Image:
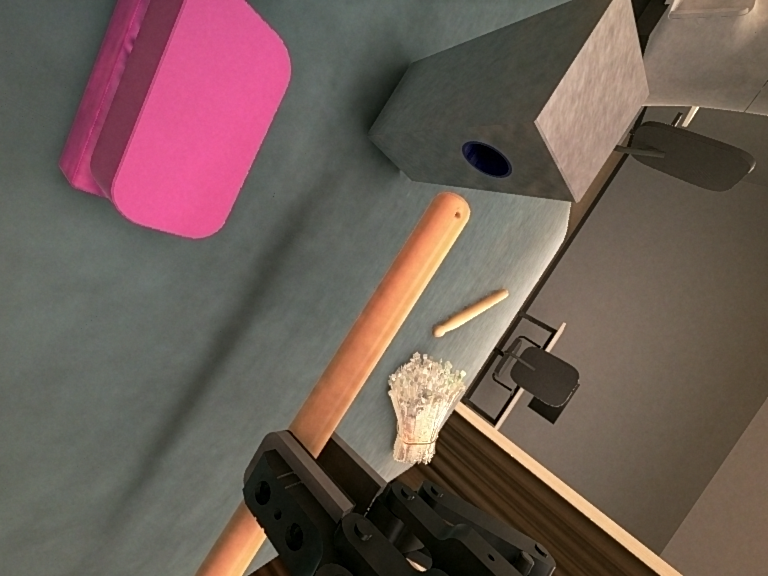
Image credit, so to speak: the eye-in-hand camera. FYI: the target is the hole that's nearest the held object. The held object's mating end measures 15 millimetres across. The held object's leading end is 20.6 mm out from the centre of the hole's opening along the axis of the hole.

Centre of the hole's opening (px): [486, 160]
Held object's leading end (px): [457, 197]
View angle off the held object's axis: 71°
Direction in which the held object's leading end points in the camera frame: [0.53, -0.84, -0.02]
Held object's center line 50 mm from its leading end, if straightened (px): [384, 312]
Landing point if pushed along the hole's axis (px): [488, 149]
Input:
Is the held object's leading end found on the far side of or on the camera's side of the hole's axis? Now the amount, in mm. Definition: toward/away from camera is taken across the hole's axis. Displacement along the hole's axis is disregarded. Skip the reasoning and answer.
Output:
Camera's side, 8 mm
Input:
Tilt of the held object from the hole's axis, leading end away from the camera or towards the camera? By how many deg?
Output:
0°
